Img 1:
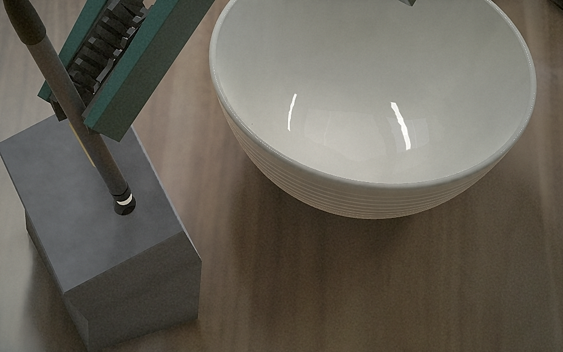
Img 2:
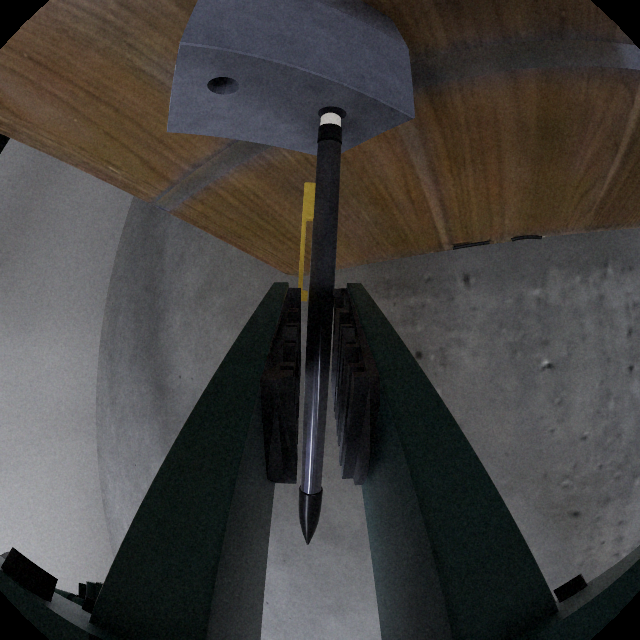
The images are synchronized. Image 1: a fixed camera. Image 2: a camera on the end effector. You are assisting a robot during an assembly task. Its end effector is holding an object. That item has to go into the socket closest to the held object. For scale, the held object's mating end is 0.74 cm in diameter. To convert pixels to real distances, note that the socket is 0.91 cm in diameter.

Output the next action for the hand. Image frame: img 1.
Swing the object's rear end 2° down in the image, pivoting on its leading end. Move the object 1.5 mm down in the image. Then guide it straight in.
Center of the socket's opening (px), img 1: [124, 204]
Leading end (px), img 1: [124, 198]
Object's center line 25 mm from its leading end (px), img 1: [108, 170]
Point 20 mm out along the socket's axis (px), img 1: [110, 184]
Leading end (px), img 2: [331, 116]
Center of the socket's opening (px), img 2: [332, 113]
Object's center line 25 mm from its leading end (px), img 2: [327, 187]
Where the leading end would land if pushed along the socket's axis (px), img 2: [331, 111]
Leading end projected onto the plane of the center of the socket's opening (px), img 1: [125, 200]
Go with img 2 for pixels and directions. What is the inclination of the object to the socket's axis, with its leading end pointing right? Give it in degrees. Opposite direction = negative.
0
